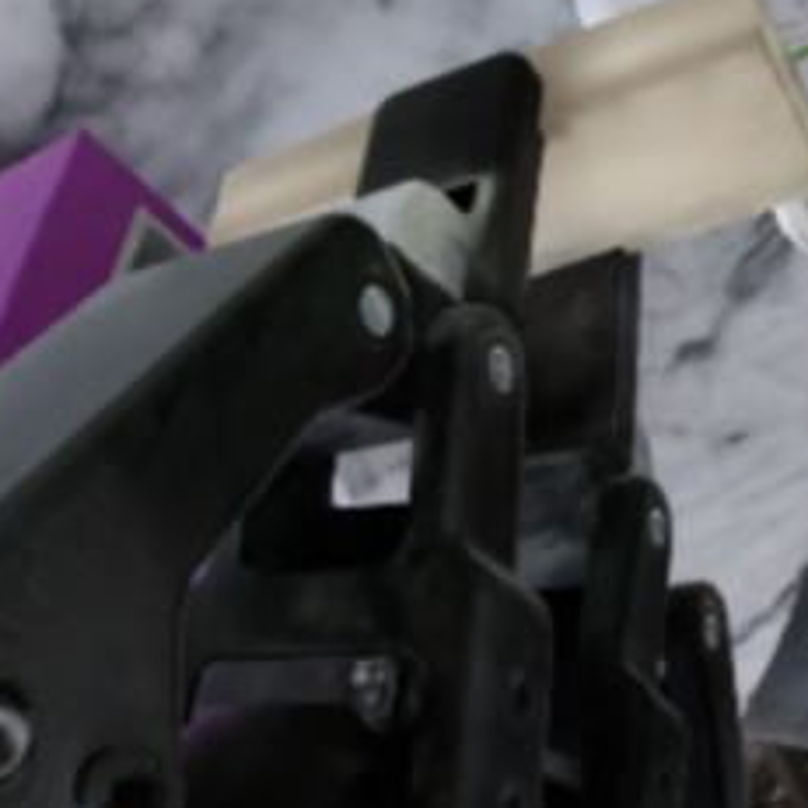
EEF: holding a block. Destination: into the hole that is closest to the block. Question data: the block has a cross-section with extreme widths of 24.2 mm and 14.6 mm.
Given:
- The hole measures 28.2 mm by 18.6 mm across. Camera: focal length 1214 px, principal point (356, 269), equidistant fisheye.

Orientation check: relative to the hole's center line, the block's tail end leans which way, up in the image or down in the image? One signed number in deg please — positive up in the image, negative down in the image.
-1

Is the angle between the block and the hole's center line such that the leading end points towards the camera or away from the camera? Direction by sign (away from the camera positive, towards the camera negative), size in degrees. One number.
-4

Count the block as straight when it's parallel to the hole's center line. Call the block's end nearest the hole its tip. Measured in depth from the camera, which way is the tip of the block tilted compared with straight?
Toward the camera

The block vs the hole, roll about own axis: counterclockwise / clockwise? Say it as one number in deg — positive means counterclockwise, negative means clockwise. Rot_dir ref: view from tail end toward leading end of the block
2

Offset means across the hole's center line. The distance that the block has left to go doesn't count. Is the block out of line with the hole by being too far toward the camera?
Yes

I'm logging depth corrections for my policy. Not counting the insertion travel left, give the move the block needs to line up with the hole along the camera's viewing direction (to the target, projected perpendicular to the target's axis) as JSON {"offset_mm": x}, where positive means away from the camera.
{"offset_mm": 2.5}
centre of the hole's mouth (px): (194, 324)
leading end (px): (267, 263)
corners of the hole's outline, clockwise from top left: (147, 221), (267, 328), (242, 424), (111, 319)
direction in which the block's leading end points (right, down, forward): [-0.83, 0.28, 0.49]
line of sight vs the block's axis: 57°
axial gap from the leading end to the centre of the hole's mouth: 18.8 mm
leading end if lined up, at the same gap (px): (289, 289)
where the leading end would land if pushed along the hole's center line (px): (173, 299)
